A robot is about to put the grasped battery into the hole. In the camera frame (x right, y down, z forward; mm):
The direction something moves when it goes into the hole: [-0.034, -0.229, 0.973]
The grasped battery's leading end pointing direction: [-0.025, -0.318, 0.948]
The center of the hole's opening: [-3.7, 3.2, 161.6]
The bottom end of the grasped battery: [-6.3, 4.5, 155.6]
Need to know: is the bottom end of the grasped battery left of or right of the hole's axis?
left

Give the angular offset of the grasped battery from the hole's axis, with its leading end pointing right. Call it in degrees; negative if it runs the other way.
0

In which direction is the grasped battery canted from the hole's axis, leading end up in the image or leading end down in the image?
up
